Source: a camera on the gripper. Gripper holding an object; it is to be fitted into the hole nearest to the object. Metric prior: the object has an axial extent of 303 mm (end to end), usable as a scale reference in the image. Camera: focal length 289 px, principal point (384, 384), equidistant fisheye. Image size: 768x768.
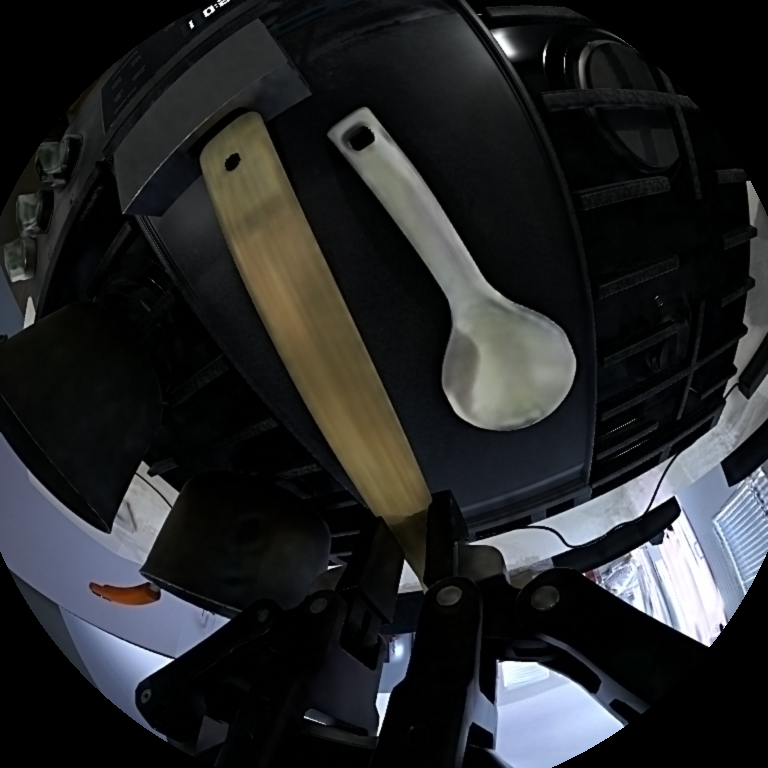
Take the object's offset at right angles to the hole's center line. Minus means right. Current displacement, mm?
-4 mm

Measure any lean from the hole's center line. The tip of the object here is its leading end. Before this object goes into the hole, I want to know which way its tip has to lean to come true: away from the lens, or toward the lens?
Toward the lens
